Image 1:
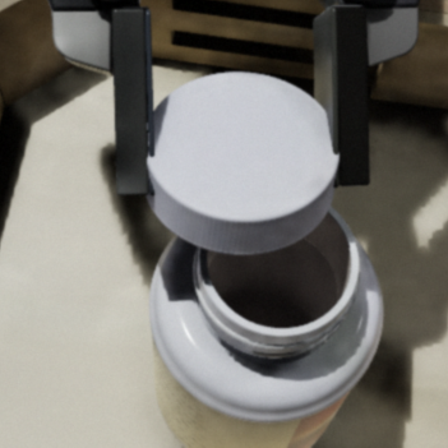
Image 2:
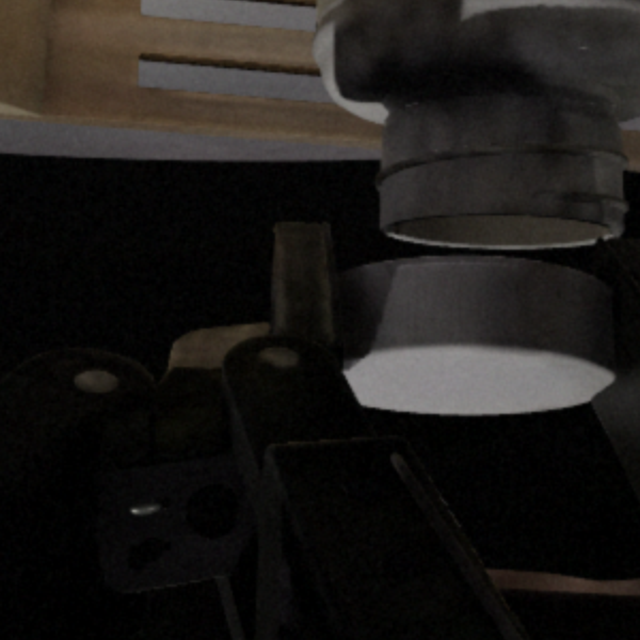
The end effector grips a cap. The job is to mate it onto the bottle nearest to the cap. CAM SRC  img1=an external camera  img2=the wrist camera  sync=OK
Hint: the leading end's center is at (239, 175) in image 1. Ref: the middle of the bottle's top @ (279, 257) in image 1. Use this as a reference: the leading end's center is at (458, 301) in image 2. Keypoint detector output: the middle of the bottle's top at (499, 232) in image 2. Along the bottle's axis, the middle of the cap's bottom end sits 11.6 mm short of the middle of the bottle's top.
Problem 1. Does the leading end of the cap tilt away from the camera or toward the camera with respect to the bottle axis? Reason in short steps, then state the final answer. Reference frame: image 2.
If it were straight, the cap would be seen about 85° from end-on
It's seen about 74° from end-on
Its tail end leans 85 - 74 = 11° toward the camera, so its leading end points away from the camera
Final answer: away

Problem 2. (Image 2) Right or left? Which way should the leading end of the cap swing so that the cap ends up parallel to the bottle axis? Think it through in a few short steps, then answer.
Leading end at (458, 301)
10 mm back along its center line: (460, 375)
If it were straight, that would be at (457, 377)
The difference has a component of 2.6 px right
At about 7.76 px/mm, that's 2.6 / 7.76 = 0.3 mm
Its tail end leans asin(0.3 / 10) = 2° that way, so its leading end points left
Final answer: right

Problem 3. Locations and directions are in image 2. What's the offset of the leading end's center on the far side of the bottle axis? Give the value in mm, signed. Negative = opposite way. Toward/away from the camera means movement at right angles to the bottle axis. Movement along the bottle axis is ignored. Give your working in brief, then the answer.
Image 2: leading end at (458, 301), bottle at (499, 232)
Image 1: leading end at (239, 175), bottle at (279, 257)
Let g be the gap along the axis, d the offset away from image 2's camera, and s the offset to the right in image 2
s ≈ -5.7 mm
In image 2 it looks 9.2 mm out along the axis: 0.99 g + 0.15 d = 9.2
In image 1 it looks 14.2 mm out along the axis: 0.4 g - 0.79 d + 0.46 s = 14.2
Solving: g = 11.6 mm, d = -15.4 mm
Final answer: -15.4
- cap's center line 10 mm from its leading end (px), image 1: (242, 144)
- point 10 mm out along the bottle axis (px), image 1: (285, 238)
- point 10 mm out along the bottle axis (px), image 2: (499, 301)
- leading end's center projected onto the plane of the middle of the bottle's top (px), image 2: (458, 215)
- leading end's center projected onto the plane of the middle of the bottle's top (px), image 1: (236, 200)
